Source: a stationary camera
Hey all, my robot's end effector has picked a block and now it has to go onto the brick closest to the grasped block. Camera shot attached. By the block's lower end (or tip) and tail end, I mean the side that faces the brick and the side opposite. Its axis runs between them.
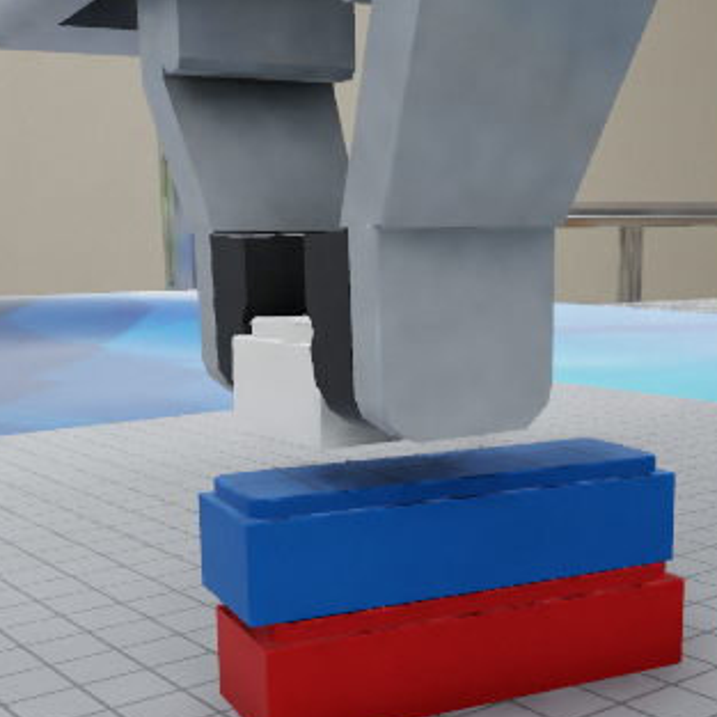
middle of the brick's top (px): (443, 463)
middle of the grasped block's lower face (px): (371, 429)
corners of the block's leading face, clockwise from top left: (232, 429), (412, 412), (506, 428), (320, 450)
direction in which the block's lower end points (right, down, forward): [-0.01, 0.98, 0.21]
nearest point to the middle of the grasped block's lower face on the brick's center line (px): (443, 432)
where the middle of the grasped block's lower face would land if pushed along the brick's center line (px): (371, 459)
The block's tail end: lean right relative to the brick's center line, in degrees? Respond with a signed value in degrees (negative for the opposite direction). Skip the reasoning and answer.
+1
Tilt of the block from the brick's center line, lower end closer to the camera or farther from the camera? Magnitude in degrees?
1 deg closer
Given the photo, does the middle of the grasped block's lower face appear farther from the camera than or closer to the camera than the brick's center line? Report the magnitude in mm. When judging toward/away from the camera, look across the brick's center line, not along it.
3 mm farther
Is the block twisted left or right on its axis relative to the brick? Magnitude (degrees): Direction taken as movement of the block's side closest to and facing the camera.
13 deg right
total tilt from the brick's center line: 1 deg
